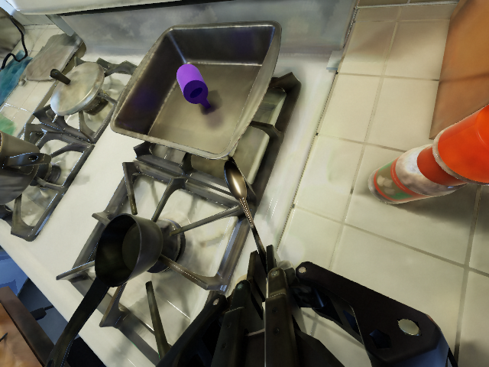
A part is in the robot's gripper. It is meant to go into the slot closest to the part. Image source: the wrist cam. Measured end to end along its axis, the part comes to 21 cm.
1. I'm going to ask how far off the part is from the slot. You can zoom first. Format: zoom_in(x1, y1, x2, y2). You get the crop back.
zoom_in(130, 60, 310, 240)
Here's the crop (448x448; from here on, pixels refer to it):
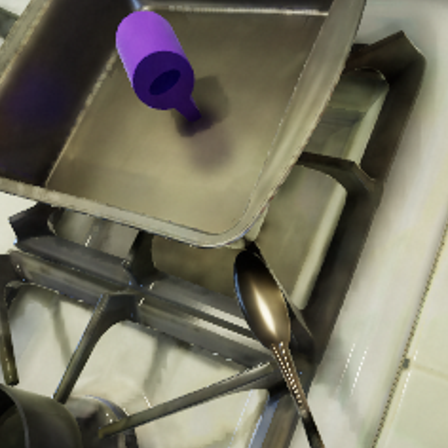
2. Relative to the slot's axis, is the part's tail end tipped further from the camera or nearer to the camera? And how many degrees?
Nearer, 4°
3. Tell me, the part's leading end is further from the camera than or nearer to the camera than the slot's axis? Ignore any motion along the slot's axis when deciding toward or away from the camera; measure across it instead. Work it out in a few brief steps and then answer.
Leading end at [241, 251], slot at [164, 82]
Gap along the axis ≈ 121.1 mm
Pushed straight in, it lands at [171, 97]
Its miss has a component of 16.8 px further from the camera
Scale that way ≈ 1.54 px/mm
Offset = 16.8 / 1.54 = 10.9 mm
=> Further
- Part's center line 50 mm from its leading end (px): [274, 335]
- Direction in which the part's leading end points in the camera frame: [-0.36, -0.84, 0.40]
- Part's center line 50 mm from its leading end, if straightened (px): [279, 335]
